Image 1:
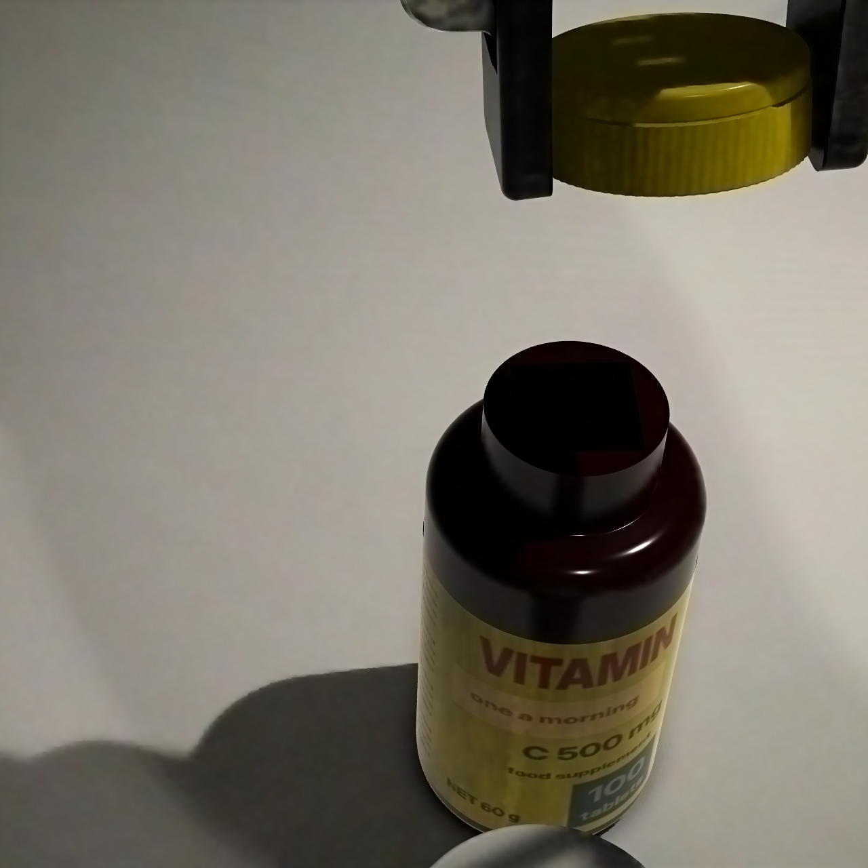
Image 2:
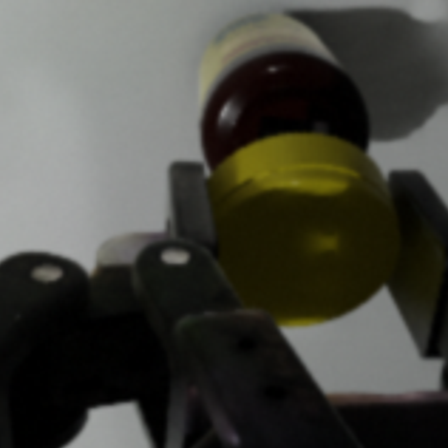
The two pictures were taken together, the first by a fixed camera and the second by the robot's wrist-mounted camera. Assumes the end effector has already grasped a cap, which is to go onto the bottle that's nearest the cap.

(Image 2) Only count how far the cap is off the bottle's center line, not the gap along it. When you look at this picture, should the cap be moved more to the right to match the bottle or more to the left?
right
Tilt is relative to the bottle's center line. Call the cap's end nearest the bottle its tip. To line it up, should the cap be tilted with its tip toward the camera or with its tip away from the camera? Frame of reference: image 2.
Tilt it 19° with its tip away from the camera.
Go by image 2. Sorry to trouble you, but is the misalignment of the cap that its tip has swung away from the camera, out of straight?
No
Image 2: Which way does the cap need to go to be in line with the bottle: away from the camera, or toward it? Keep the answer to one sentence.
It needs to go away from the camera.
